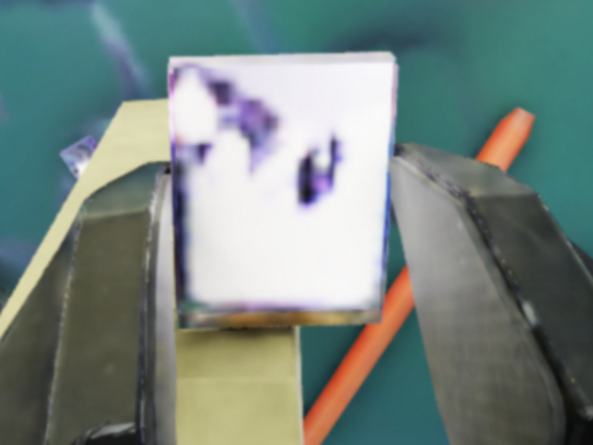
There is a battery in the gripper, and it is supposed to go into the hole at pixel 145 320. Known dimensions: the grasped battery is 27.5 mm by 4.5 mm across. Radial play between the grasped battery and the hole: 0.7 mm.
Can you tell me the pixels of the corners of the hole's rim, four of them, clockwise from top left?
(52, 312), (248, 306), (246, 329), (41, 335)
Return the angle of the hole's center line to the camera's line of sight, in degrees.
58
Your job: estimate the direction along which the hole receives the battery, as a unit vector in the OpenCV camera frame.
[0.10, 0.94, 0.33]
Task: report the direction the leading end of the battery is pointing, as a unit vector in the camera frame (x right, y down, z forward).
[0.02, 0.95, 0.32]
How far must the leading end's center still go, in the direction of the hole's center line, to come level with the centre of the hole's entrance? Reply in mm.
2 mm
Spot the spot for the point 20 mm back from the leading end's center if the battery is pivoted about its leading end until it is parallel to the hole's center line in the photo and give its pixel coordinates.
(268, 183)
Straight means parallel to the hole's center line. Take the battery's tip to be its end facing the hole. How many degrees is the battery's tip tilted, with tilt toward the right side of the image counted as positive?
-4°
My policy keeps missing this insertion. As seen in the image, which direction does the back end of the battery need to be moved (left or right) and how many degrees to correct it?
Left, 4 degrees
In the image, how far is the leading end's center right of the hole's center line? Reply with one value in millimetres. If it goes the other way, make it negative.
18
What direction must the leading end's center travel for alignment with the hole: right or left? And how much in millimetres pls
18 mm left
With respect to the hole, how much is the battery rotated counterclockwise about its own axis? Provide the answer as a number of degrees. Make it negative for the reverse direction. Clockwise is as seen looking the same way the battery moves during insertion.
7
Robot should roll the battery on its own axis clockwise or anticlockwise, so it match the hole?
clockwise
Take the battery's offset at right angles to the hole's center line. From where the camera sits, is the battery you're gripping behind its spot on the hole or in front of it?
In front
